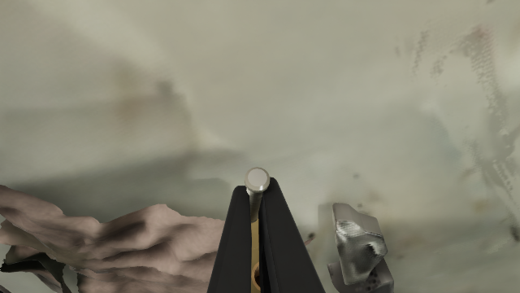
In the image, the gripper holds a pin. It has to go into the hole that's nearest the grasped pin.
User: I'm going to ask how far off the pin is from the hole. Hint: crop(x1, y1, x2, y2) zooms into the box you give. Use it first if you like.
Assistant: crop(140, 83, 350, 293)
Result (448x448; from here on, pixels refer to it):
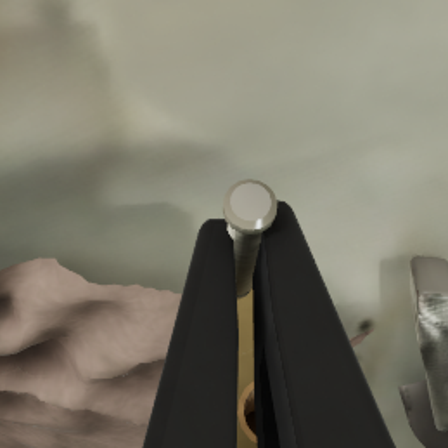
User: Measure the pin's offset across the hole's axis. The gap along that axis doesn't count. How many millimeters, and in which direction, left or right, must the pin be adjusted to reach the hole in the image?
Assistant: 9.5 mm, right
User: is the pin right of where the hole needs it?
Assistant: no
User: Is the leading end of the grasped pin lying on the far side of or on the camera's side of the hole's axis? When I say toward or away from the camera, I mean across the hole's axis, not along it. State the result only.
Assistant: far side
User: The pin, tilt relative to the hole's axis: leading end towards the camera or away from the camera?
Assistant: away
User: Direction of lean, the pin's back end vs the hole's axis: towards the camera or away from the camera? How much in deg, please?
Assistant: 5 degrees towards
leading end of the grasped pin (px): x=237, y=286
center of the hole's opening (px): x=272, y=411
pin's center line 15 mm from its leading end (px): x=243, y=249
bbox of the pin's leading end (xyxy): [222, 272, 251, 301]
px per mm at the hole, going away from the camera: 6.6
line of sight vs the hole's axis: 14 degrees
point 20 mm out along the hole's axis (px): x=287, y=374
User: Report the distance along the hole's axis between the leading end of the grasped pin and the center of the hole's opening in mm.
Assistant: Unclear when looking along the axis: probably 16 to 29 mm. A side view would settle it.
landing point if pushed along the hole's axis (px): x=228, y=343
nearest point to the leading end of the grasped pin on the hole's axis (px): x=291, y=364
